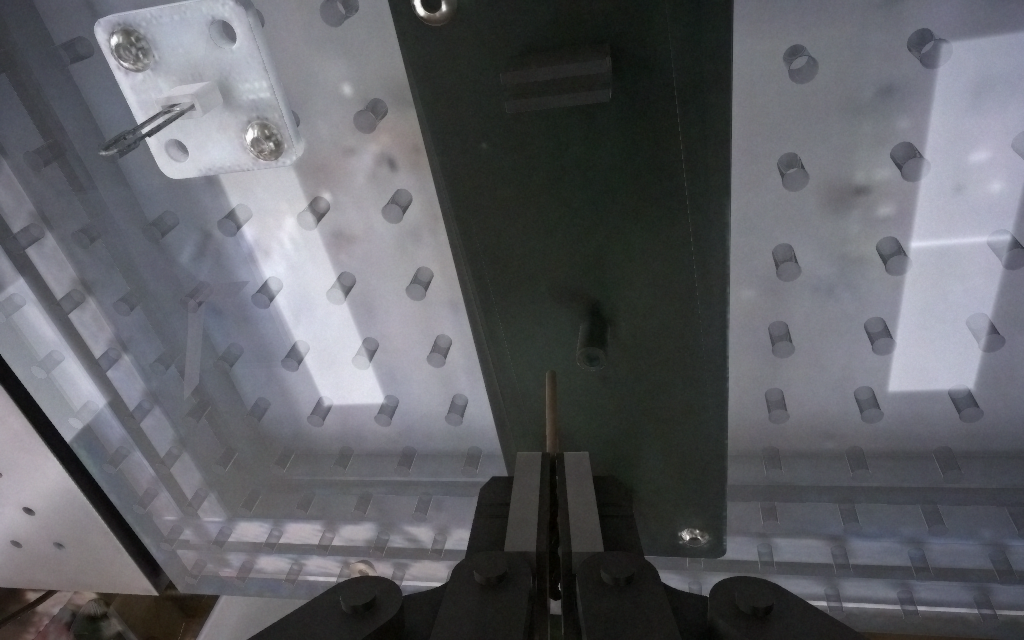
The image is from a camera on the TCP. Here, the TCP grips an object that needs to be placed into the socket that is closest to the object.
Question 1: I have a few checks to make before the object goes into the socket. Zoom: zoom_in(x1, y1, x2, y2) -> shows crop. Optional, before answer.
zoom_in(480, 310, 660, 490)
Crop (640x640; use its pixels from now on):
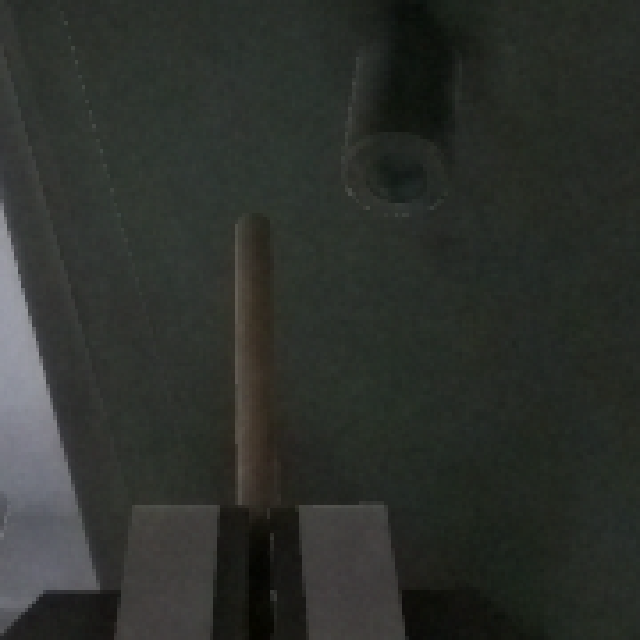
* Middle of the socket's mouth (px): (396, 178)
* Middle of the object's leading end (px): (253, 224)
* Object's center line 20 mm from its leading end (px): (256, 436)
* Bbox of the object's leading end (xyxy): [235, 211, 271, 238]
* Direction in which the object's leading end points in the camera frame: [0.04, -0.59, 0.81]
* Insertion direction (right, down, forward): [0.16, -0.58, 0.79]
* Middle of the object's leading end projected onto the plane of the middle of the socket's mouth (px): (270, 130)
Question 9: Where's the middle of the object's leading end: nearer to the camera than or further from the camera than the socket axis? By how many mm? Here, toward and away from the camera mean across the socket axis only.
2.7 mm nearer
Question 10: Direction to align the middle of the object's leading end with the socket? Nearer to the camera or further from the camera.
Further
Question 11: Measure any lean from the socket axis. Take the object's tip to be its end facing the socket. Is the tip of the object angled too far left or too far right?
Too far left
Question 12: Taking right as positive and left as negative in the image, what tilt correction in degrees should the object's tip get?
7°
